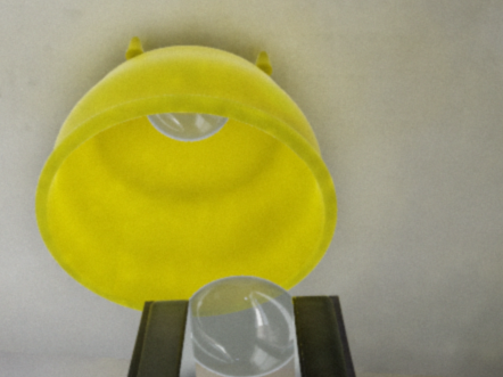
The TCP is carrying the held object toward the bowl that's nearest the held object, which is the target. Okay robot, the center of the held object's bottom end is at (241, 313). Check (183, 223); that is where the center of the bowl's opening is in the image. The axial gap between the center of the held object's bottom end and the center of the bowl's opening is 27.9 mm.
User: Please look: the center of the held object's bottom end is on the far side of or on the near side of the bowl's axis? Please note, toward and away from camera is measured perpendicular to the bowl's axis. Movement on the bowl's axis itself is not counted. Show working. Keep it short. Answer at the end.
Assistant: Leading end at (241, 313), bowl at (183, 223)
Gap along the axis ≈ 27.9 mm
Pushed straight in, it lands at (238, 196)
Its miss has a component of 27.0 px to the near side
Scale that way ≈ 3.71 px/mm
Offset = 27.0 / 3.71 = 7.3 mm
Answer: near side

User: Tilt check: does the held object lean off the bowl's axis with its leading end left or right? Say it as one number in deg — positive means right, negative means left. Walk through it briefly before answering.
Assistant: Leading end at (241, 313)
10 mm back along its center line: (242, 357)
If it were straight, that would be at (242, 363)
The difference has a component of 0.5 px left
At about 6.42 px/mm, that's 0.5 / 6.42 = 0.1 mm
Its rear end leans asin(0.1 / 10) = 1° that way, so its leading end points right
Answer: 1

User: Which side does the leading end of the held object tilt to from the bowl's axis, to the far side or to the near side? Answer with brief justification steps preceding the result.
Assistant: If it were straight, the held object would be seen about 51° from end-on
It's seen about 43° from end-on
Its rear end leans 51 - 43 = 8° to the near side, so its leading end points to the far side
Answer: far side

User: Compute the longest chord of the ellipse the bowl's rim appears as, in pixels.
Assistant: 277 px

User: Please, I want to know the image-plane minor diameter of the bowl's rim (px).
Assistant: 197 px

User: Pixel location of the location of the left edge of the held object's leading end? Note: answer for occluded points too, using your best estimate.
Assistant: (183, 311)

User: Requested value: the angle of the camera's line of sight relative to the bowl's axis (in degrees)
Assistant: 45°

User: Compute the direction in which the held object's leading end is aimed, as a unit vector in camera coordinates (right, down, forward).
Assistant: [0.08, -0.56, 0.83]

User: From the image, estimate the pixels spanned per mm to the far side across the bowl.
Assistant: 3.6

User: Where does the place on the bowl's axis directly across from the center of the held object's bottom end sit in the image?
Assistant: (178, 338)
